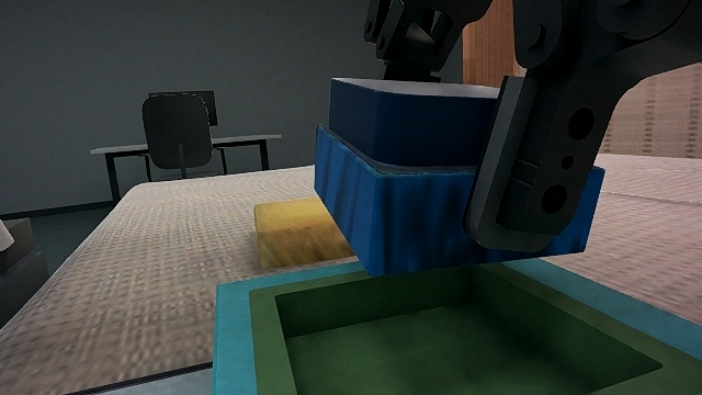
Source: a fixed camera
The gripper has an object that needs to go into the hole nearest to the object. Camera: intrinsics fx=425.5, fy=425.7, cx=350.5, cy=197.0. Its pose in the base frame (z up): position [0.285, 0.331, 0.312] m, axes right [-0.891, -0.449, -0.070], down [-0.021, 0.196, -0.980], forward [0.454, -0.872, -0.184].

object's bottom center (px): (430, 217)
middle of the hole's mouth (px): (426, 326)
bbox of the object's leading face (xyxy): [309, 184, 593, 277]
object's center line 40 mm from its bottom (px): (447, 90)
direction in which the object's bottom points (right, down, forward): [-0.06, 0.95, 0.31]
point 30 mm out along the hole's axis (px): (421, 205)
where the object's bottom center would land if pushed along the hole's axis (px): (432, 270)

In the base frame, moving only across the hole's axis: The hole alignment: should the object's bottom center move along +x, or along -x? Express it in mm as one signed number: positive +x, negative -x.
-9.3

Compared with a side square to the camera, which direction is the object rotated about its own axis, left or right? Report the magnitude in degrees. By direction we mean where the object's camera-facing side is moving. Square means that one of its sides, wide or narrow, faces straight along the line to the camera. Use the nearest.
right, 29°

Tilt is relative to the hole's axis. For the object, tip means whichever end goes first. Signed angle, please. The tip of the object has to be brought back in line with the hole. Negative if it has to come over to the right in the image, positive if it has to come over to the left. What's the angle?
-9°

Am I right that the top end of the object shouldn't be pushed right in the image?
Yes

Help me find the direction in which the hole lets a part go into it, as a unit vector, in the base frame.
[0.00, 0.00, -1.00]

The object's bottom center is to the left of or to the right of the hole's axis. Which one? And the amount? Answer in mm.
right, 2.1 mm

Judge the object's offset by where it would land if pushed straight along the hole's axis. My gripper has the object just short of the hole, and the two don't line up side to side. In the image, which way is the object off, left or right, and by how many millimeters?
Right, 2.1 mm

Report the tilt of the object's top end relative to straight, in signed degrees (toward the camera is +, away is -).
+6°

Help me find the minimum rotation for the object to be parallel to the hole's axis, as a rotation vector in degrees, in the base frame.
[3, 10, 0]

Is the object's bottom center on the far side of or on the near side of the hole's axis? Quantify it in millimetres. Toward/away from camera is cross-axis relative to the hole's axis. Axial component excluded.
far side, 37.9 mm
